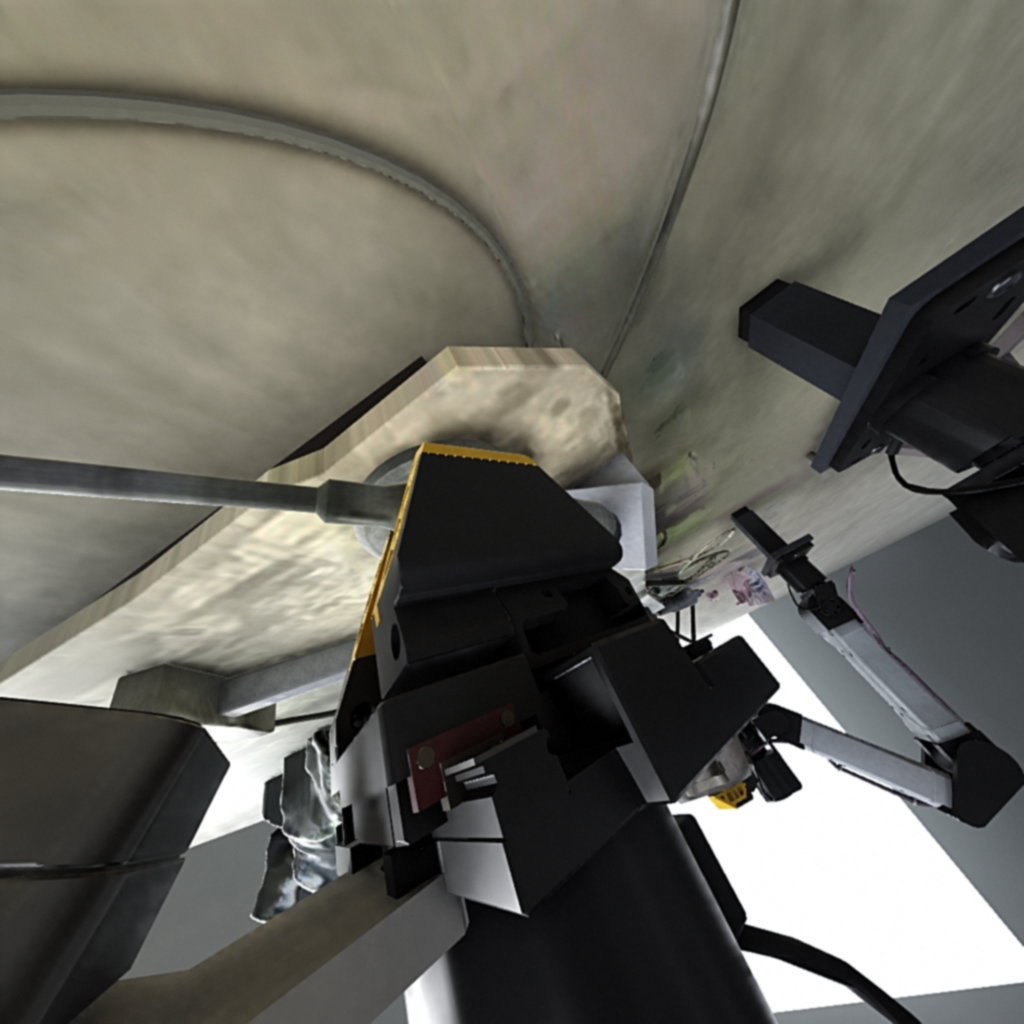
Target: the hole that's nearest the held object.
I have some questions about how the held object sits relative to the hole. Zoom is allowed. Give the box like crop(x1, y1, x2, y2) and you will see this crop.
crop(540, 450, 660, 570)
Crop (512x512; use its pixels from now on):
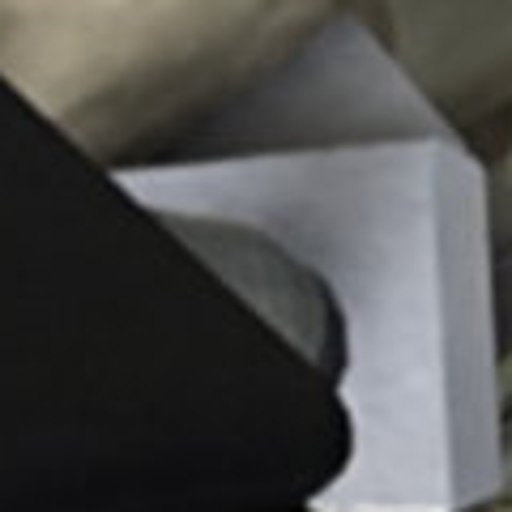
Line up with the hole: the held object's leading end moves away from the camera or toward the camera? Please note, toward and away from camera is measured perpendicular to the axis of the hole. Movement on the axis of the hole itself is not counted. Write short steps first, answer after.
Leading end at [265, 322], hole at [244, 345]
Gap along the axis ≈ 6.9 mm
Pushed straight in, it lands at [283, 323]
Its miss has a component of 38.3 px toward the camera
Scale that way ≈ 7.76 px/mm
Offset = 38.3 / 7.76 = 4.9 mm
Answer: away
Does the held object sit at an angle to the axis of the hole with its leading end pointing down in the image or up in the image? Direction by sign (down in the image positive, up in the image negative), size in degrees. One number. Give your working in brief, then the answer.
Leading end at [265, 322]
10 mm back along its center line: [207, 317]
If it were straight, that would be at [238, 320]
The difference has a component of 1.9 px up in the image
At about 8.53 px/mm, that's 1.9 / 8.53 = 0.2 mm
Its tail end leans asin(0.2 / 10) = 1° that way, so its leading end points down in the image
Answer: 1
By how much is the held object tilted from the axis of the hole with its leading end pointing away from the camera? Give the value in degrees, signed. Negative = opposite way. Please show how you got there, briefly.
If it were straight, the held object would be seen about 18° from end-on
It's seen about 42° from end-on
Its tail end leans 42 - 18 = 24° away from the camera, so its leading end points toward the camera
Answer: -24
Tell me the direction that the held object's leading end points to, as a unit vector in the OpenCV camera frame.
[0.84, 0.08, 0.53]
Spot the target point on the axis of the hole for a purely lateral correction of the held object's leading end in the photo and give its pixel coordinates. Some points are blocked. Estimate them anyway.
[225, 344]
